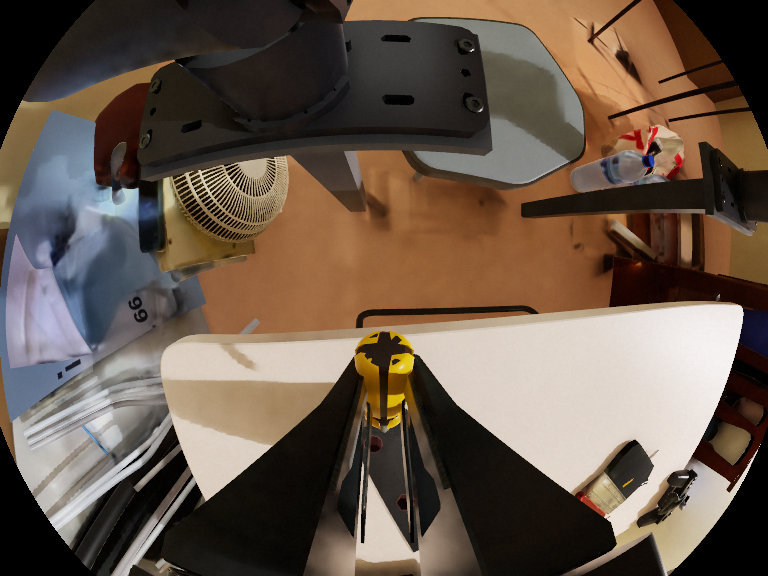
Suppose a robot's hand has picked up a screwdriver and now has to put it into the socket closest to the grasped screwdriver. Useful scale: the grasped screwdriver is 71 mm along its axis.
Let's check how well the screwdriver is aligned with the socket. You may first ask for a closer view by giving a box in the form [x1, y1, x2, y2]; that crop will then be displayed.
[350, 370, 450, 470]
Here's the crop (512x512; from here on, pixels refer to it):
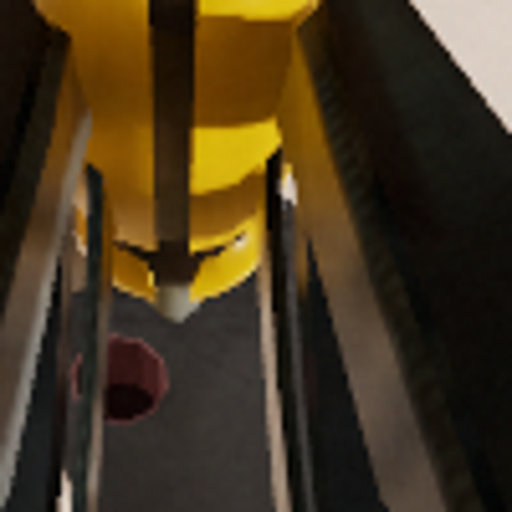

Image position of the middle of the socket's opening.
(118, 379)

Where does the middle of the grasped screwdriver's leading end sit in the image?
(174, 305)

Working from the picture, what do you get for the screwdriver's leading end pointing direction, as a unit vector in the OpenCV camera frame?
[0.00, 0.73, 0.68]

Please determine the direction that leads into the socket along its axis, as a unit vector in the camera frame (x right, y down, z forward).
[0.00, 0.76, 0.65]

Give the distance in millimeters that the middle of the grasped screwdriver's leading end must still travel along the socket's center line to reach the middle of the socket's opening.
7.4 mm

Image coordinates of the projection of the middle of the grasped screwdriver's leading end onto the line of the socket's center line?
(116, 357)

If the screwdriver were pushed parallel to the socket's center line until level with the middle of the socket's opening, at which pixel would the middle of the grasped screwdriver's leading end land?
(174, 329)

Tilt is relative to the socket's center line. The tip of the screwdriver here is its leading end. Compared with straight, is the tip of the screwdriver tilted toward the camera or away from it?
The tip is tilted 2° away from the camera.

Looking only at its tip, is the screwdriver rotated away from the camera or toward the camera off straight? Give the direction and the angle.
Away from the camera, 2°

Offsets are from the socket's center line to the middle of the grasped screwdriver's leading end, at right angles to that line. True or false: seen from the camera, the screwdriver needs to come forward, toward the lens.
True

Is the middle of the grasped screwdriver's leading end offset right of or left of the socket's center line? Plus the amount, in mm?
5.7 mm right

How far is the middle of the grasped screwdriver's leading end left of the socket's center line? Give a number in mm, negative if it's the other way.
-5.7
